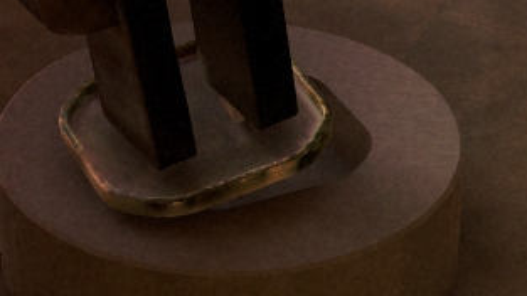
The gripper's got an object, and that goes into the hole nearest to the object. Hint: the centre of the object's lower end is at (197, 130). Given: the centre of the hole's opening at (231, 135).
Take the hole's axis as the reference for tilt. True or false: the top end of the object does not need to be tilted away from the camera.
False

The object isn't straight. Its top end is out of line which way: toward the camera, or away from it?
toward
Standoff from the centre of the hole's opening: 5 mm
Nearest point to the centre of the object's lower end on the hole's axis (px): (231, 109)

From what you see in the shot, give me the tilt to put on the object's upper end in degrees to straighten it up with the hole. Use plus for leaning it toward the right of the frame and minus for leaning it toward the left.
4.5°
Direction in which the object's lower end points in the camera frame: [-0.02, 0.71, 0.70]
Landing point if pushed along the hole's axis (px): (198, 156)
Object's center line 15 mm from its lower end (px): (188, 58)
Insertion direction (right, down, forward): [-0.08, 0.81, 0.59]

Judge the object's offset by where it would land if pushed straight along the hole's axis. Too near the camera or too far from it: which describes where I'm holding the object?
Too near the camera.

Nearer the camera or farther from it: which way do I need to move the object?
Farther from it.
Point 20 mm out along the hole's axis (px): (230, 30)
